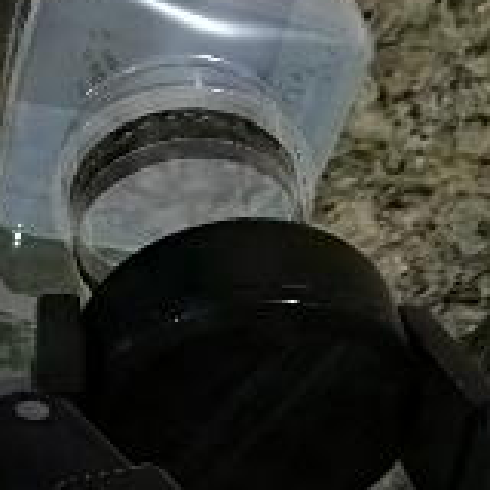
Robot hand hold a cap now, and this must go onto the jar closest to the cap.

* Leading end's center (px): (236,347)
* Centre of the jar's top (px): (190,249)
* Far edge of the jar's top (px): (203,330)
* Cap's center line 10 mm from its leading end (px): (244,390)
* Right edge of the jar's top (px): (313,231)
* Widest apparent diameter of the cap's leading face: 326 px
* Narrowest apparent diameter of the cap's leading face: 235 px
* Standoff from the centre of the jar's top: 34.0 mm
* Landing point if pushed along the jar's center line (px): (215,212)
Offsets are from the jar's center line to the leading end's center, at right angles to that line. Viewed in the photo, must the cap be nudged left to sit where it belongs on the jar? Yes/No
Yes
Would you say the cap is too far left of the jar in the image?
No
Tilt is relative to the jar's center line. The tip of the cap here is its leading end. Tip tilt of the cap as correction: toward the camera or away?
As correction, the tip should be tilted 6° toward the camera.
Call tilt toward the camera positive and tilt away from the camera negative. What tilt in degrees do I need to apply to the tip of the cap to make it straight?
+6°
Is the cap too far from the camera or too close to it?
Too close to the camera, by 8.7 mm.
